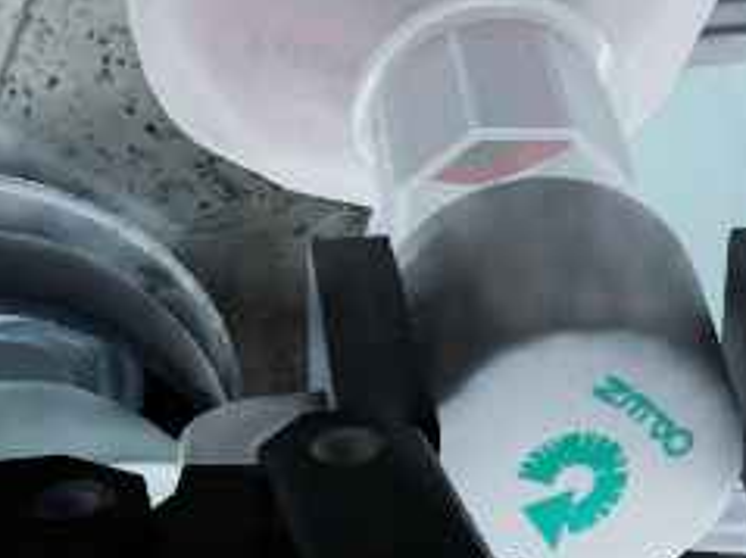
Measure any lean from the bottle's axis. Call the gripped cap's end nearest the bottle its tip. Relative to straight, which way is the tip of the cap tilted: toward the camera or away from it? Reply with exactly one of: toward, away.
away
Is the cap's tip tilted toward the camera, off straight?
No.
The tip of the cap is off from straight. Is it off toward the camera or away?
away
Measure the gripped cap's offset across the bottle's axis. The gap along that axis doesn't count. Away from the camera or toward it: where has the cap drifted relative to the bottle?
Toward it
